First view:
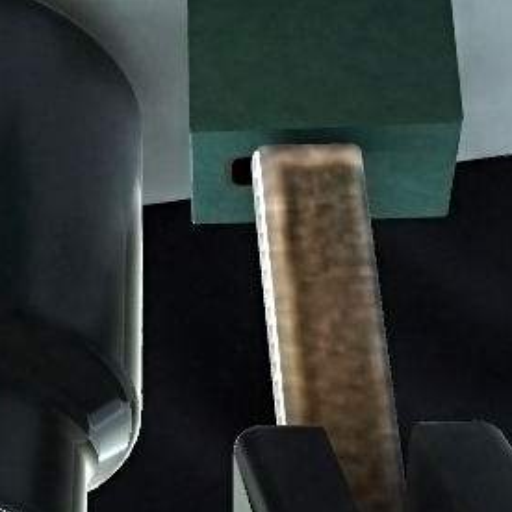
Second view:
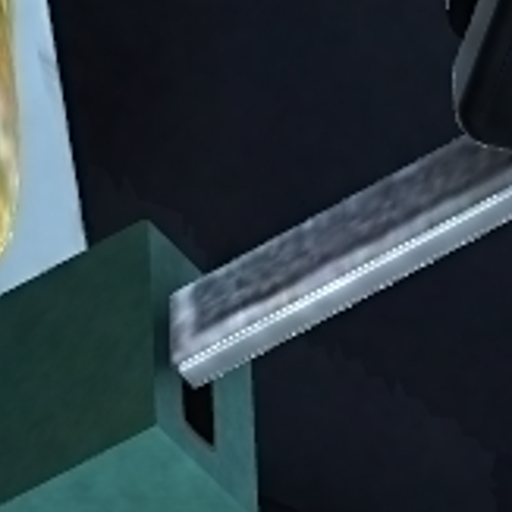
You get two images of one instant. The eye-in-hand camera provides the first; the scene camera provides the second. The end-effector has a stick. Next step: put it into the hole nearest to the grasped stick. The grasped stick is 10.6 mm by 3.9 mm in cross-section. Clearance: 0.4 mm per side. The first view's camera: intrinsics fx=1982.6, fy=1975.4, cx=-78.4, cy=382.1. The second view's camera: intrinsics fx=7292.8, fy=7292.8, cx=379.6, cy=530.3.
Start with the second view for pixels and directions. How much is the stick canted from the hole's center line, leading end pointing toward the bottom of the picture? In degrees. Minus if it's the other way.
1

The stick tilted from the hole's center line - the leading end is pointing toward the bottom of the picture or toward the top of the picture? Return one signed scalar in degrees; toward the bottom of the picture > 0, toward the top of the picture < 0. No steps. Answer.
1

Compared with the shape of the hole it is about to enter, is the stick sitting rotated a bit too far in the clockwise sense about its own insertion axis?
Yes

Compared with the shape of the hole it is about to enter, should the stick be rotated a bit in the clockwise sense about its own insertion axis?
No

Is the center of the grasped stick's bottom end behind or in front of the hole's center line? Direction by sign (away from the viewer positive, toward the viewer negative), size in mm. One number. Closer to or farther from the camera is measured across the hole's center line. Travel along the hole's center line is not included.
-2

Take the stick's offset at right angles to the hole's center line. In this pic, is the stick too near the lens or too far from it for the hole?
Too near

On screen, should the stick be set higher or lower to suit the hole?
lower

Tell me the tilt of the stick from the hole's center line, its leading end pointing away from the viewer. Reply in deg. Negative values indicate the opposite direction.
-3

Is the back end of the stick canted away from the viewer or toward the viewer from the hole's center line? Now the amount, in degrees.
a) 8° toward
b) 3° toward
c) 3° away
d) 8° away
c
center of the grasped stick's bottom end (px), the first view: (305, 151)
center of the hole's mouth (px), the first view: (289, 170)
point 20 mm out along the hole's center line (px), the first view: (296, 337)
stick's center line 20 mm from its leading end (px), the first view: (324, 325)
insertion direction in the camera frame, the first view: [0.06, -0.86, 0.50]
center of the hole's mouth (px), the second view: (197, 389)
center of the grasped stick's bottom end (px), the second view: (178, 344)
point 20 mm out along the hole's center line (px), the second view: (381, 294)
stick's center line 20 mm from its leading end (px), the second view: (365, 243)
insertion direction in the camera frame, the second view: [-0.83, 0.41, 0.38]
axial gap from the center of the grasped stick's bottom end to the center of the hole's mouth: 1 mm
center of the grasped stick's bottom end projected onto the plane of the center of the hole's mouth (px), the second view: (167, 349)
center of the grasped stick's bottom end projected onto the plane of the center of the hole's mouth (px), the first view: (304, 142)

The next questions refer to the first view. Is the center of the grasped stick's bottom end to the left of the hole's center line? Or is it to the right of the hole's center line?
right

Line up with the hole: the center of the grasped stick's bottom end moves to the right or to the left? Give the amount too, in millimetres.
2 mm left
